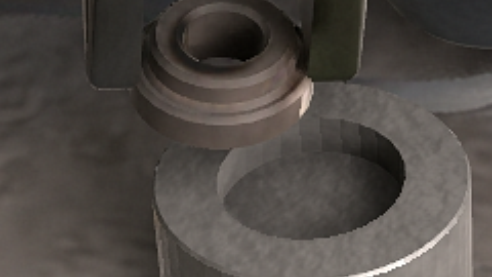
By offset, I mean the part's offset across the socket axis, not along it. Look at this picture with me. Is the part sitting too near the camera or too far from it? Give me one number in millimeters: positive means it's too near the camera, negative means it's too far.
-9.1 mm
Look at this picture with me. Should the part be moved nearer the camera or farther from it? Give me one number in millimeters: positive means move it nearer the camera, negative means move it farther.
+9.1 mm
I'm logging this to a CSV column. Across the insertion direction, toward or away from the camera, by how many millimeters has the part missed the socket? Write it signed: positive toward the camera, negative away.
-9.1
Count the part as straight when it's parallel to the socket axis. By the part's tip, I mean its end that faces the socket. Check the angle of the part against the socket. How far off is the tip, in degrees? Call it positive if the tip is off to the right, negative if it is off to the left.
-5°
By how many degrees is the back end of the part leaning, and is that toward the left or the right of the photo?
5°, toward the right.
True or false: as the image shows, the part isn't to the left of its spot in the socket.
False
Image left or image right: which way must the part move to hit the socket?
Image right
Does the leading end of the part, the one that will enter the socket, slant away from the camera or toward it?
away
